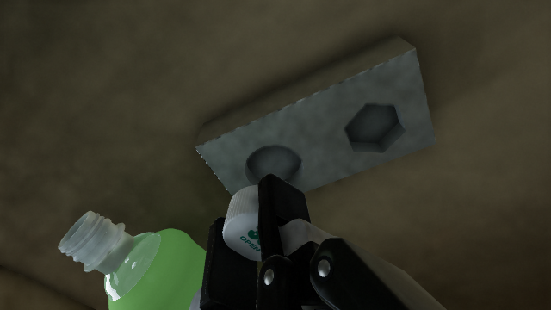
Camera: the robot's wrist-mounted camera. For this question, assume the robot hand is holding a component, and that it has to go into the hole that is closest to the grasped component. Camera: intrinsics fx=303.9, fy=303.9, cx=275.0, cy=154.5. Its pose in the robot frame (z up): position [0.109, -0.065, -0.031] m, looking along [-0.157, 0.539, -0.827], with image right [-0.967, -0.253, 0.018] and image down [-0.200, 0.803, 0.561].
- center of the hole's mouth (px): (274, 169)
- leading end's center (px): (263, 210)
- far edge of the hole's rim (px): (273, 192)
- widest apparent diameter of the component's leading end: 68 px
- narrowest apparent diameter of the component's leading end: 49 px
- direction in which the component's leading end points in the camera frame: [0.07, -0.56, 0.82]
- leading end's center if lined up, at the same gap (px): (275, 213)
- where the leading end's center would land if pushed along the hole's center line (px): (264, 167)

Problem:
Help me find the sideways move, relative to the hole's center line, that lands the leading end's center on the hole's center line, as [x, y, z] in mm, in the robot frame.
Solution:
[-5.6, 0.3, 0.0]

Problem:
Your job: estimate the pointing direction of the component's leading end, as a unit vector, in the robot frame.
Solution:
[-0.08, -0.02, -1.00]

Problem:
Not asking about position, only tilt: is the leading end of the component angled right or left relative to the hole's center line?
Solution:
right

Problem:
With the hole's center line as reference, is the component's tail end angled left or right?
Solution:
left

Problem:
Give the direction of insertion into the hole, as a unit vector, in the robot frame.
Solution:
[0.00, 0.00, -1.00]

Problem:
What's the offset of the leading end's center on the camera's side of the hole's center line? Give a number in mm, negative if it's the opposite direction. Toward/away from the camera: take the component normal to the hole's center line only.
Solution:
2

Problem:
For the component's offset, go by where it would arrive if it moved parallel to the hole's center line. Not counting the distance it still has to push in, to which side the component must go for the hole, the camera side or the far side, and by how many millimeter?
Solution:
To the far side, 2 mm.
